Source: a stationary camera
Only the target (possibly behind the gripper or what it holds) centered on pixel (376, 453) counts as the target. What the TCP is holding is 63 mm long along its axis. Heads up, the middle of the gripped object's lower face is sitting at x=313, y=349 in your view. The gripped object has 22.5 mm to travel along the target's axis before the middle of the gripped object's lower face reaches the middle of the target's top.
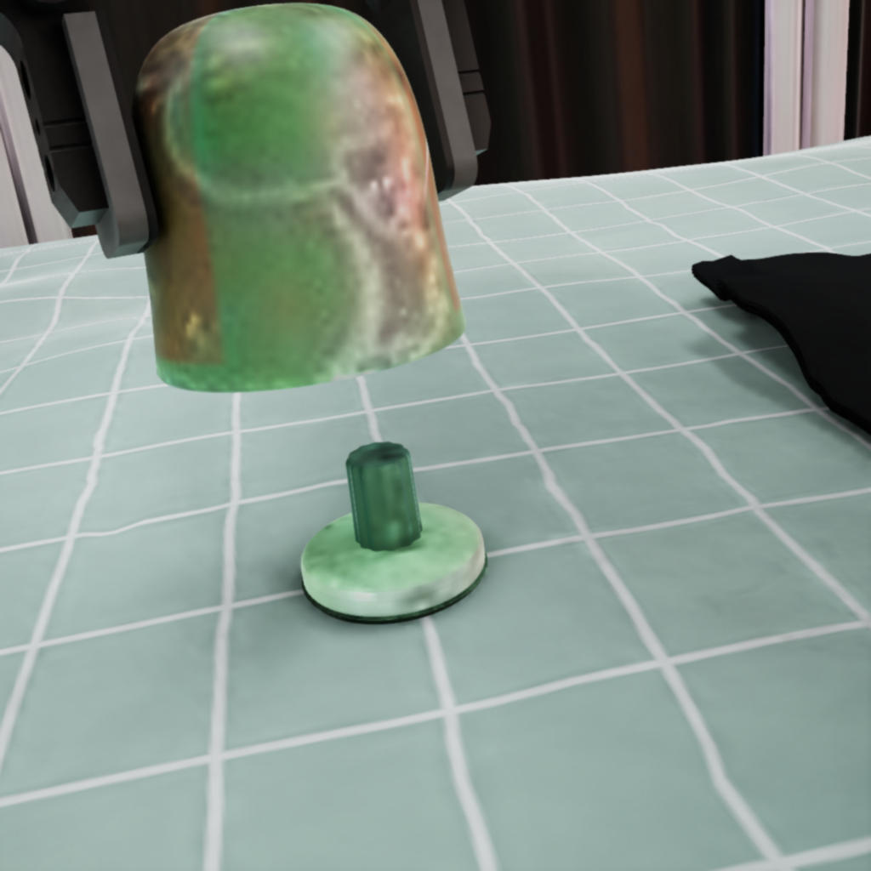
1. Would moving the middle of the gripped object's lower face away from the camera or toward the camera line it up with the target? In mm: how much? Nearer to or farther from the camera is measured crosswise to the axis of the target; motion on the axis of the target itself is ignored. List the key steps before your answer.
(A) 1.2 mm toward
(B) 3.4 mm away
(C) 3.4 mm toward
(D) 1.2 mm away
Lower end at x=313, y=349, target at x=376, y=453
Gap along the axis ≈ 22.5 mm
Pushed straight on, it lands at x=331, y=453
Its miss has a component of 6.6 px away from the camera
Scale that way ≈ 1.97 px/mm
Offset = 6.6 / 1.97 = 3.4 mm
=> C
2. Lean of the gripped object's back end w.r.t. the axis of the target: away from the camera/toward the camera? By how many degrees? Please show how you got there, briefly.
Lower end at x=313, y=349
50 mm back along its center line: x=270, y=83
If it were straight, that would be at x=269, y=84
The difference has a component of 2.4 px away from the camera
At about 0.48 px/mm, that's 2.4 / 0.48 = 5.0 mm
Its back end leans asin(5.0 / 50) = 6° that way, so its lower end points toward the camera
=> 6° away
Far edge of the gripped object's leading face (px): x=312, y=320
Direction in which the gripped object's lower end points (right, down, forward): [0.13, 0.95, 0.30]
